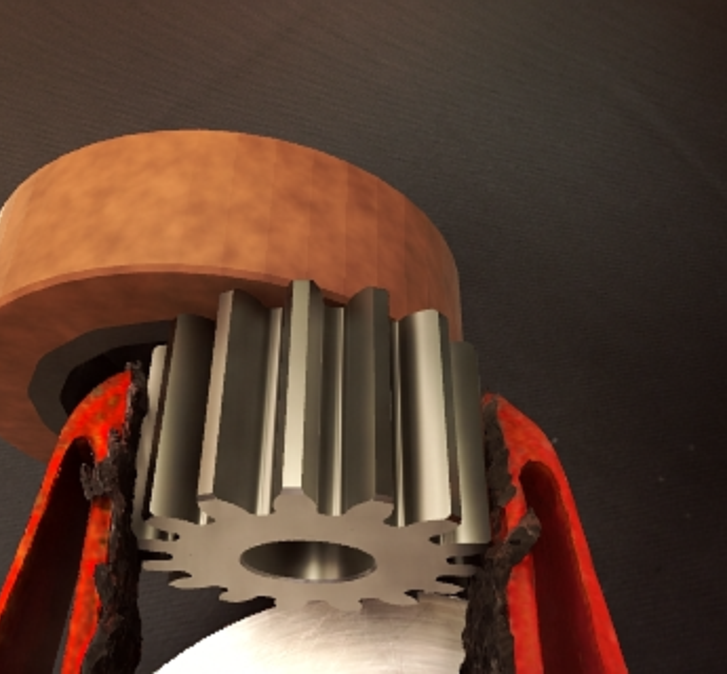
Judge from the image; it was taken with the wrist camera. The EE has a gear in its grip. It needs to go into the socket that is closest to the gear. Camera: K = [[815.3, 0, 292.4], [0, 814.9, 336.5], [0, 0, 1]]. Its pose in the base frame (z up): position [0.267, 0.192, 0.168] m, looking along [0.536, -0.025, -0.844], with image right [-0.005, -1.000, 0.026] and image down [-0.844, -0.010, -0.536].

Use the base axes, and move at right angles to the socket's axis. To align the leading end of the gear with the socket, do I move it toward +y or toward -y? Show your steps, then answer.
Move to the right ≈ -13.6 mm, along [-0.06, -1.00, -0.05]
Move away from the viewer ≈ 17.2 mm, along [0.00, 0.05, -1.00]
y: -13.6 × -1.0 + 17.2 × 0.05 = 14.5 mm
Final answer: +y

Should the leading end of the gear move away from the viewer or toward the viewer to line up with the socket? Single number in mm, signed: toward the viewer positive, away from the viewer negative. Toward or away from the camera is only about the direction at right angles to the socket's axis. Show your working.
Leading end at (314, 374), socket at (212, 420)
Gap along the axis ≈ 0.5 mm
Pushed straight in, it lands at (314, 370)
Its miss has a component of 57.5 px toward the viewer
Scale that way ≈ 3.35 px/mm
Offset = 57.5 / 3.35 = 17.2 mm
Final answer: -17.2

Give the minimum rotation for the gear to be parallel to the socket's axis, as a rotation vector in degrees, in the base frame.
[0, 0, -1]

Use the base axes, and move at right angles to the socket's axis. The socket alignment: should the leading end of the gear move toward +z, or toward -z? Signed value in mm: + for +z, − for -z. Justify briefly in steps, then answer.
Move to the right ≈ -13.6 mm, along [-0.06, -1.00, -0.05]
Move away from the viewer ≈ 17.2 mm, along [0.00, 0.05, -1.00]
z: -13.6 × -0.05 + 17.2 × -1.0 = -16.5 mm
Final answer: -16.5

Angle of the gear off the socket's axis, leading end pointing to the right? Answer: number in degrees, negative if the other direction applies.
-1

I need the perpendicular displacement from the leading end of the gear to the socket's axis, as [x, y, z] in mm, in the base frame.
[0.9, 14.4, -16.5]

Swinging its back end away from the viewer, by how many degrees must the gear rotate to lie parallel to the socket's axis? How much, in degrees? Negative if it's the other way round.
0
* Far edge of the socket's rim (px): (213, 478)
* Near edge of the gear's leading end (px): (333, 278)
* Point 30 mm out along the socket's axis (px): (187, 627)
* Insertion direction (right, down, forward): [0.06, -0.84, 0.54]
